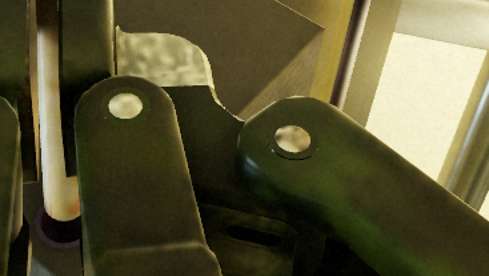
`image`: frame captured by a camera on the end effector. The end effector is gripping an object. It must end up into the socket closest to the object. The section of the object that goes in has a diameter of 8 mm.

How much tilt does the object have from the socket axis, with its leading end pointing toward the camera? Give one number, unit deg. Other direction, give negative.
2
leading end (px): [64, 204]
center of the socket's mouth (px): [64, 222]
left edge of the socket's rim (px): [40, 222]
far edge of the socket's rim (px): [64, 201]
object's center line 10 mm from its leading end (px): [63, 171]
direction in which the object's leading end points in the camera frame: [-0.02, 0.79, 0.61]
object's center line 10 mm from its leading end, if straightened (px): [64, 173]
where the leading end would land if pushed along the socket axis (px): [65, 223]
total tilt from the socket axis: 2 degrees
